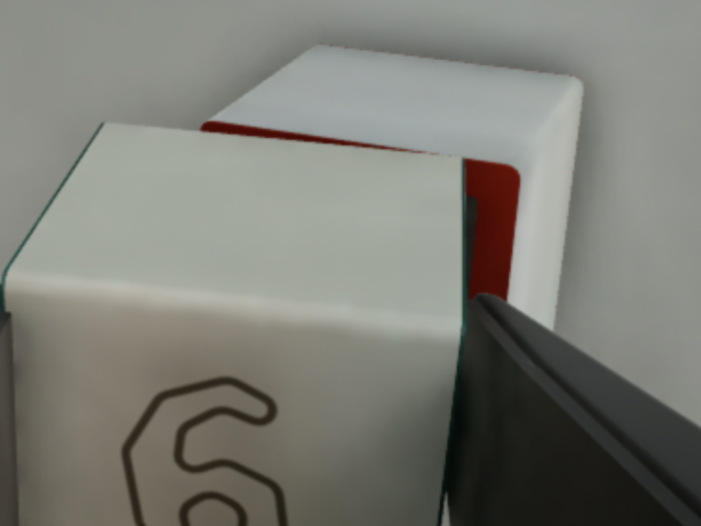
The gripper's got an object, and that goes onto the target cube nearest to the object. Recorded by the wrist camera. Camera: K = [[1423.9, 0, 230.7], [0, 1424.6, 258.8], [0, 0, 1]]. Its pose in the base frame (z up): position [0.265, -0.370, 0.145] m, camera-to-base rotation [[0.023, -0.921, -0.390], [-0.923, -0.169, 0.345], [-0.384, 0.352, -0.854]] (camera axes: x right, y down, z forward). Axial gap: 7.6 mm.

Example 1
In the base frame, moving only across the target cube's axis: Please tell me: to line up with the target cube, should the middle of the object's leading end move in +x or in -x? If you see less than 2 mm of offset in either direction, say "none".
-x

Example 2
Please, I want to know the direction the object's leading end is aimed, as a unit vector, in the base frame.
[0.05, 0.24, -0.97]
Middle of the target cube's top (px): (344, 295)
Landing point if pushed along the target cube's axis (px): (303, 262)

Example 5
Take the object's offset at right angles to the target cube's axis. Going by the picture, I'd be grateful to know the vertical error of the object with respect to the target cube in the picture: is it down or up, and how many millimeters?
Up, 3 mm

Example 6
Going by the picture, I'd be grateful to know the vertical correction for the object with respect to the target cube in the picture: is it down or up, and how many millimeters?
Down, 3 mm
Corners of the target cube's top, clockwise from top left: (197, 117), (523, 166), (490, 472), (193, 405)

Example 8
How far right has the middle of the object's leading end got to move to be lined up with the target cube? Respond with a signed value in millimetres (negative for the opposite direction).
+4

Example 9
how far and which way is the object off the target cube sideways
4 mm left

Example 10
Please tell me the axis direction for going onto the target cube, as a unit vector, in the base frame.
[0.00, 0.00, -1.00]
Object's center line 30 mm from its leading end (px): (220, 491)
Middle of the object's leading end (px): (274, 293)

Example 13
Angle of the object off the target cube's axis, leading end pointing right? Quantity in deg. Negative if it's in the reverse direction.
-13.9

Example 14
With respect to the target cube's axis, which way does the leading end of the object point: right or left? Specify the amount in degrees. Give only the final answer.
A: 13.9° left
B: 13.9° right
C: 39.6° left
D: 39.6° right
A

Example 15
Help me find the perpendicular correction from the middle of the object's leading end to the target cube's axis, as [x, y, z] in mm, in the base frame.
[-2.6, -4.1, 0.0]

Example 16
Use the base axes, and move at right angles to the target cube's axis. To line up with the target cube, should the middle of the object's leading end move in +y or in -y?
-y
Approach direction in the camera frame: [0.38, -0.35, 0.85]

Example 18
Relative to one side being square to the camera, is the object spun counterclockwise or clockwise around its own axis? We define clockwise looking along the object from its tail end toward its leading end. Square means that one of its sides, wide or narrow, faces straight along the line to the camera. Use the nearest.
Counterclockwise

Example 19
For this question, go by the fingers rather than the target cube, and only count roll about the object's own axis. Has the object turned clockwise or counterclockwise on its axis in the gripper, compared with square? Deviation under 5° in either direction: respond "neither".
neither

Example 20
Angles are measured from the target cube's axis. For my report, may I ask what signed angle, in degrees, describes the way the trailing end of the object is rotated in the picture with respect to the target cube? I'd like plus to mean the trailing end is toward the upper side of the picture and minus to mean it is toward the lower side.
-3.5°

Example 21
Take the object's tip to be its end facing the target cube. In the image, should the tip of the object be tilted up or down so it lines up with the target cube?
down

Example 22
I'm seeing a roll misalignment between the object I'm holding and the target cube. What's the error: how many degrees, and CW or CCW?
1.9° CW
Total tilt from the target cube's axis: 14.3°
